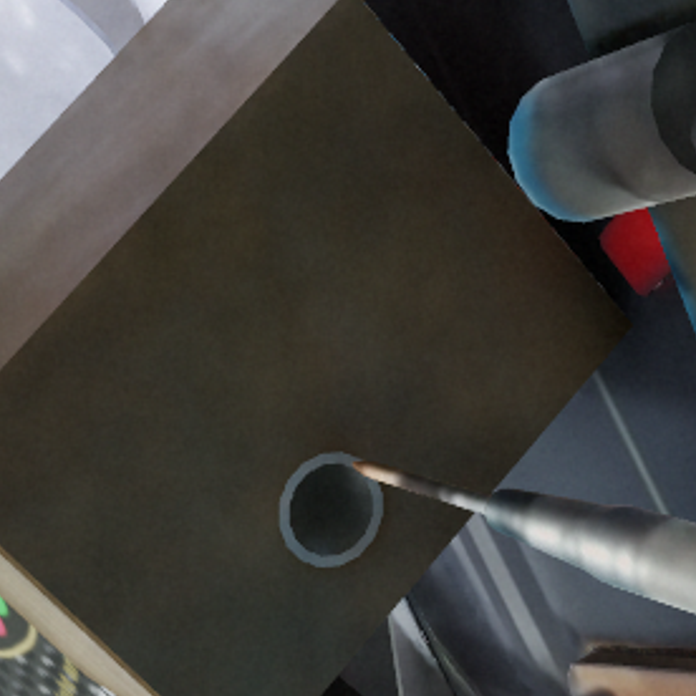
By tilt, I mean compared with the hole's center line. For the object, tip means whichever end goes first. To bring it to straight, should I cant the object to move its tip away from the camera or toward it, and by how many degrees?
Tip away from the camera, 5°
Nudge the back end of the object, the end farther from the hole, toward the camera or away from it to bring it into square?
Toward the camera
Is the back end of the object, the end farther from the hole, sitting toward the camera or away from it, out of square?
Away from it
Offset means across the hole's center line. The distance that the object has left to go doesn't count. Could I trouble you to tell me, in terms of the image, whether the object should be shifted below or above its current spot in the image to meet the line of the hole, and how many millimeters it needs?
Below, 5 mm
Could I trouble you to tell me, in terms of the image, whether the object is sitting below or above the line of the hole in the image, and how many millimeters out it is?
Above, 5 mm
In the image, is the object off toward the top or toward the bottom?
Top
